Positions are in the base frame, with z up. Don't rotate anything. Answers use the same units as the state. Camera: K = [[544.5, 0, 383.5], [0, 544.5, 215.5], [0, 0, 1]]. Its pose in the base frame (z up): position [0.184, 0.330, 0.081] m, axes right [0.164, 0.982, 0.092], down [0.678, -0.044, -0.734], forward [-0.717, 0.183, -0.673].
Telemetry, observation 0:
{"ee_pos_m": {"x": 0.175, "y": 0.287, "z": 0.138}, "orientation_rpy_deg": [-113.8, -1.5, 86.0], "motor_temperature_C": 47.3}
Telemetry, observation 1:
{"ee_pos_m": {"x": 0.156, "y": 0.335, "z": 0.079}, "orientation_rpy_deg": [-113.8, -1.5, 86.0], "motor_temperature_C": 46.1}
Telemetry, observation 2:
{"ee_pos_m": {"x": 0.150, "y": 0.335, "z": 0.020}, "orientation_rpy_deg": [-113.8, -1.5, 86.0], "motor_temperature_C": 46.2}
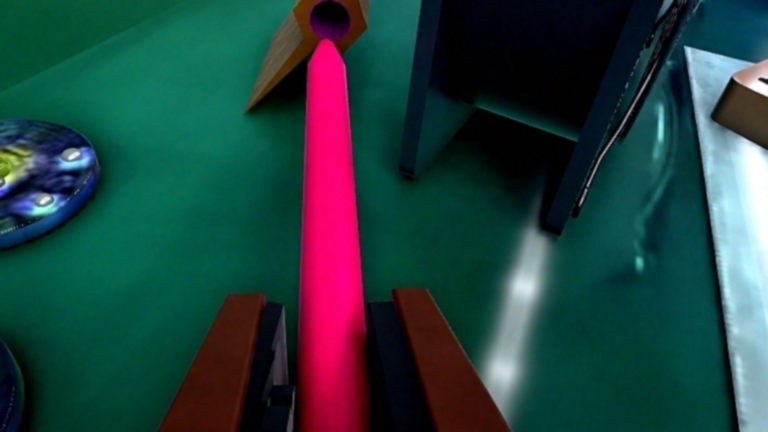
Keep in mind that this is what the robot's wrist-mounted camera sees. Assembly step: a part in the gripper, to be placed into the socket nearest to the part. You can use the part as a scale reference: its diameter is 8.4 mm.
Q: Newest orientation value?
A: [-113.8, -1.5, 86.0]

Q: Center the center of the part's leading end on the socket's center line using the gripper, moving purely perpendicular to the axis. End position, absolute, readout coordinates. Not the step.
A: {"x": 0.150, "y": 0.336, "z": 0.026}
